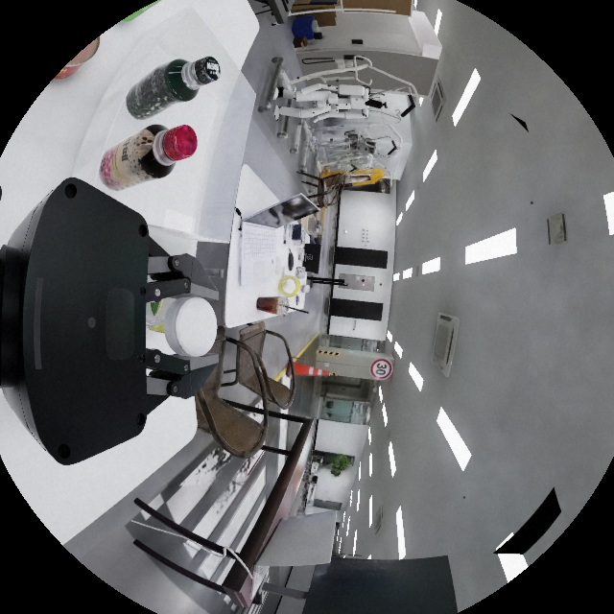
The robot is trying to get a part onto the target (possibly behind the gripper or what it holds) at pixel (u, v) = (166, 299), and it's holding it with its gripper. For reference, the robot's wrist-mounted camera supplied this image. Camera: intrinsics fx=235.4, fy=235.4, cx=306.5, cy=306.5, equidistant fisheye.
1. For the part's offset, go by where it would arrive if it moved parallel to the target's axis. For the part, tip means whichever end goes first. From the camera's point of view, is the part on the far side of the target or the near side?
The far side
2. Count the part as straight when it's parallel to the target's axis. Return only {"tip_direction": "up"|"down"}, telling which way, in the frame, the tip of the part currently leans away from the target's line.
{"tip_direction": "down"}
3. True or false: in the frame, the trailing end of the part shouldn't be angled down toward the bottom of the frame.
False
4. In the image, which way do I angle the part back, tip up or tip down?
Tip up
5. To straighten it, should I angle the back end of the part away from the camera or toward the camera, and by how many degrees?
Away from the camera, 9 degrees
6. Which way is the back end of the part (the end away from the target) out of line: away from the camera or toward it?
Toward it
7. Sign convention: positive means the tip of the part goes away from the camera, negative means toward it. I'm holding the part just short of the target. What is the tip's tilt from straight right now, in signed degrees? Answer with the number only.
9
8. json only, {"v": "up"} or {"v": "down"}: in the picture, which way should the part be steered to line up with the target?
{"v": "up"}
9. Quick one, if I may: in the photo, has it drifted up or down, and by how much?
Down, 15.6 mm
